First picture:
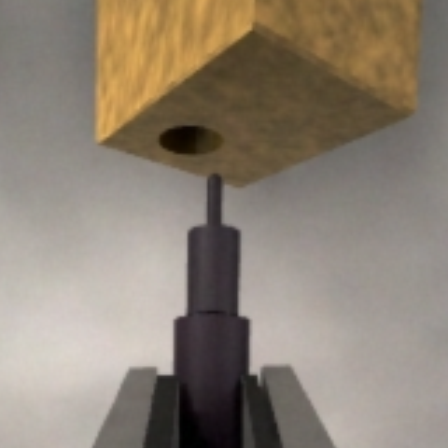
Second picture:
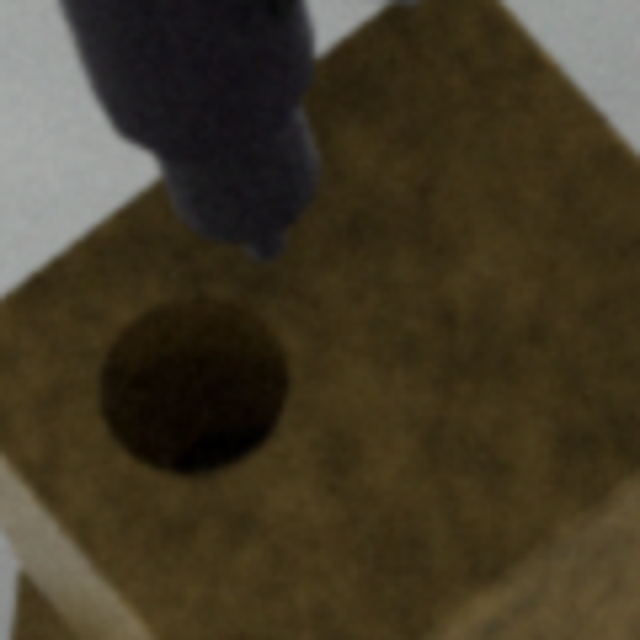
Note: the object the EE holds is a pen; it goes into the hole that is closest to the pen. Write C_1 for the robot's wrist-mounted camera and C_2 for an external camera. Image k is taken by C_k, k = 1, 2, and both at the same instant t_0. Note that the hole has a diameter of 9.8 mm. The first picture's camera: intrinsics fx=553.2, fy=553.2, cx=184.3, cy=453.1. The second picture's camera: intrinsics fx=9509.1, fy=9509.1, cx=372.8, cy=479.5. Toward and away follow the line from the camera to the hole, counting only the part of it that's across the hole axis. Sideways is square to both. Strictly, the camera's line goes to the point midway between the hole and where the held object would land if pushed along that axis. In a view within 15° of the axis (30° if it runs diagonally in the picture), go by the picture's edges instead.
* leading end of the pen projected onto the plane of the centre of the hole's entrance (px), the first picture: (216, 124)
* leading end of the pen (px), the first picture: (215, 173)
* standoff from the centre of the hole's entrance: 6.6 mm
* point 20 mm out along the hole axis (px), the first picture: (187, 277)
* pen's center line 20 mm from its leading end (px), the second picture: (206, 66)
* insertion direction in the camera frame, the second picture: [0.16, 0.39, 0.91]
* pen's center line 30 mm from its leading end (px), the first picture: (211, 385)
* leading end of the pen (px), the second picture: (268, 250)
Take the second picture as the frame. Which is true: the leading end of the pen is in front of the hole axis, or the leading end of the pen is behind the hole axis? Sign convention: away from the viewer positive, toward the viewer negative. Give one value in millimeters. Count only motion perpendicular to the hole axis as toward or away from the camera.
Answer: 2.1
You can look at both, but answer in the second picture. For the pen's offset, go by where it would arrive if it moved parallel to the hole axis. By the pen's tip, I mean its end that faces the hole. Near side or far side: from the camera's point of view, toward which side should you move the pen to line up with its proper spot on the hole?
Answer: Near side
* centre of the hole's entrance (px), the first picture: (190, 141)
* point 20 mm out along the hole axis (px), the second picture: (123, 220)
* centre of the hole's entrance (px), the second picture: (193, 385)
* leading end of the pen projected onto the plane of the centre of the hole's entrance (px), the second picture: (290, 304)
